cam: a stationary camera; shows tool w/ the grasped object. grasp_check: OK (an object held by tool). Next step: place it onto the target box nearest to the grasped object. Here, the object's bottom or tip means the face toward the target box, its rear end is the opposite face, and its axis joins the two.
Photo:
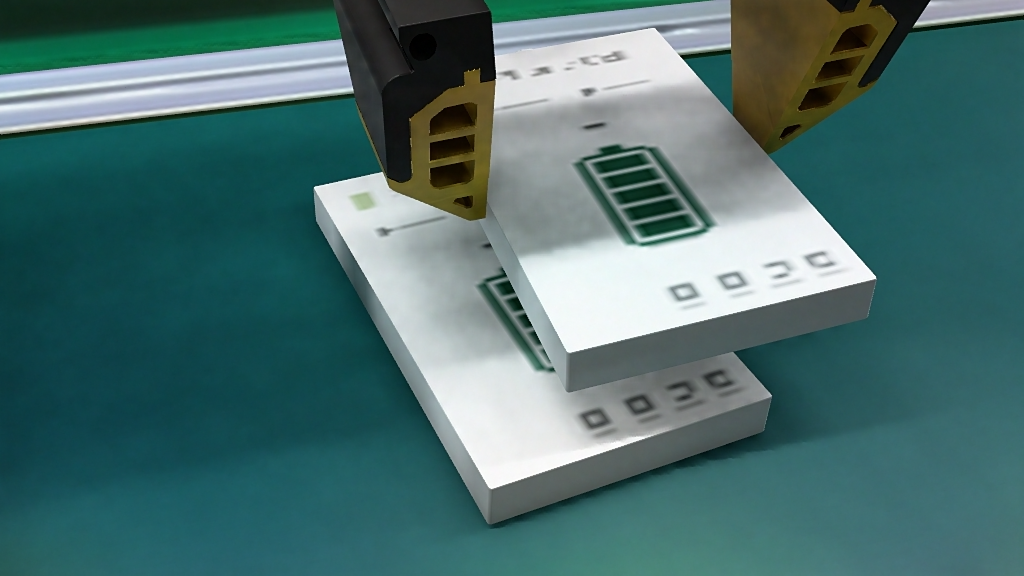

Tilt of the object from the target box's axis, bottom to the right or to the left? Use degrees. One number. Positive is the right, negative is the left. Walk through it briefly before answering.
Bottom at (616, 199)
10 mm back along its center line: (618, 169)
If it were straight, that would be at (620, 169)
The difference has a component of 1.9 px to the left
At about 3.71 px/mm, that's 1.9 / 3.71 = 0.5 mm
Its rear end leans asin(0.5 / 10) = 3° that way, so its bottom points to the right
Final answer: 3
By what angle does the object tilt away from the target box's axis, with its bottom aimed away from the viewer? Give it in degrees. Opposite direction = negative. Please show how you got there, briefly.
Bottom at (616, 199)
10 mm back along its center line: (618, 169)
If it were straight, that would be at (620, 169)
The difference has a component of 0.6 px toward the viewer
At about 2.02 px/mm, that's 0.6 / 2.02 = 0.3 mm
Its rear end leans asin(0.3 / 10) = 2° that way, so its bottom points away from the viewer
Final answer: 2
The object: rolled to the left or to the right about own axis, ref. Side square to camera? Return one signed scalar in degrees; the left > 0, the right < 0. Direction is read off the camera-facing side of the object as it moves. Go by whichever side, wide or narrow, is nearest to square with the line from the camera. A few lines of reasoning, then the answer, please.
Across its bottom, its midline runs from (481, 228) to (744, 172)
Square to the camera, that would run from (476, 193) to (760, 205)
So it's rolled about 24° to the right
Final answer: -24
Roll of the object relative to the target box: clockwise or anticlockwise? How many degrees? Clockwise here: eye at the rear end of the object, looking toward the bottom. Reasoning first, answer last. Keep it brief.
Across its bottom, its midline runs from (481, 228) to (744, 172)
Matched to the target box, that would run from (488, 238) to (736, 163)
So it's rolled about 7° clockwise
Final answer: Clockwise, 7°
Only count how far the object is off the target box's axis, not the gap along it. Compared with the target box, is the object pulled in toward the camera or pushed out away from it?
Pushed out
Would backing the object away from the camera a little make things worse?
Yes
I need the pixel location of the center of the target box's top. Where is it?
(520, 280)
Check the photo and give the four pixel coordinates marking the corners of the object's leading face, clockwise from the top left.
(419, 106), (652, 62), (868, 319), (566, 394)
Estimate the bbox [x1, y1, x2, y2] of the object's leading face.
[419, 62, 868, 394]
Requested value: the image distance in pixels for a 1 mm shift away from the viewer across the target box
2.2
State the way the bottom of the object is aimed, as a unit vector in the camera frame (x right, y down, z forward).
[0.02, 0.76, 0.65]
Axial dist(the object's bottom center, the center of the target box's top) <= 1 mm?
No
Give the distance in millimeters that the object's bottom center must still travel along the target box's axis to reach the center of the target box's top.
19.6 mm
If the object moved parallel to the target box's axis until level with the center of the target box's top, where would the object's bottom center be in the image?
(610, 256)
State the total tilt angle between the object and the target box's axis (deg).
3°
